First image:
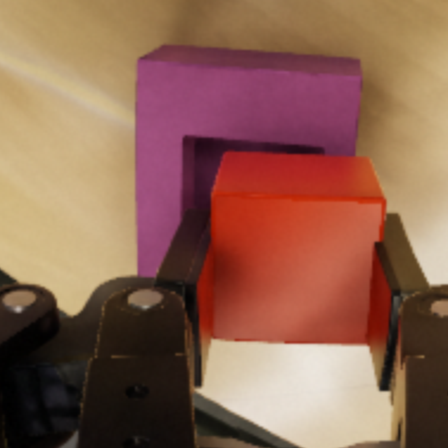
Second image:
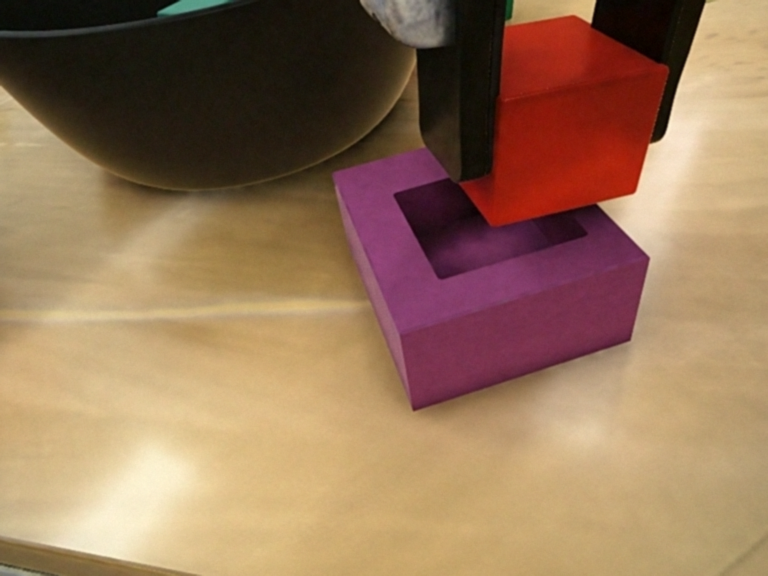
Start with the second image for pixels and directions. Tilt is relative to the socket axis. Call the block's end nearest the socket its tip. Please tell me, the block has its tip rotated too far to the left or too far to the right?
Too far to the left.
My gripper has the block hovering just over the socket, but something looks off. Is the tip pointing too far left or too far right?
Too far left.
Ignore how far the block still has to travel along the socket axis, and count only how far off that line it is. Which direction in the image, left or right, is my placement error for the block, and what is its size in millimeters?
Right, 9.9 mm
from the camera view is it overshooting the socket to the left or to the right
to the right
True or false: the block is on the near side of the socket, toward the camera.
False
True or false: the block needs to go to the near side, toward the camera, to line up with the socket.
True
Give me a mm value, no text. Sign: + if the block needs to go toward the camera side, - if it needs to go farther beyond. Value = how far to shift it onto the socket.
5.3
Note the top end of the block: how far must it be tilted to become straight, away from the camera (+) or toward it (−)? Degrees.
-3°
